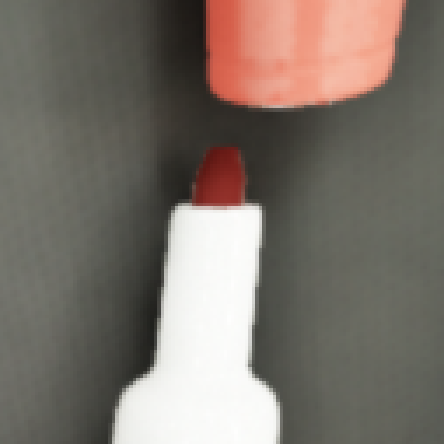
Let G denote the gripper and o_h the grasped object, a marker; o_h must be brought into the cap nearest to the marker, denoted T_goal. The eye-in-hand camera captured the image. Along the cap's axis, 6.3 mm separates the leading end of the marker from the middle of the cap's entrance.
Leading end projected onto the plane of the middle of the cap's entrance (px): (226, 75)

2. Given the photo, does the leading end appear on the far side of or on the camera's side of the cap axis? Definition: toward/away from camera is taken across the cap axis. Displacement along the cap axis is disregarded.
Far side
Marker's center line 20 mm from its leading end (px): (202, 362)

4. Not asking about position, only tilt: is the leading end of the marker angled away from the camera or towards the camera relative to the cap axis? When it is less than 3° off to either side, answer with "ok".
Away

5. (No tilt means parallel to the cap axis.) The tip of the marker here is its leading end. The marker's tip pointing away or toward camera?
away

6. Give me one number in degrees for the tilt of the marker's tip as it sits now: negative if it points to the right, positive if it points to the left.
-3°

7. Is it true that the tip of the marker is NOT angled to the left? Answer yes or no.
yes
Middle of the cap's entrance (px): (297, 82)
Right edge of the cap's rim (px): (377, 76)
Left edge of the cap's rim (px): (219, 88)
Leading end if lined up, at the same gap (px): (291, 158)
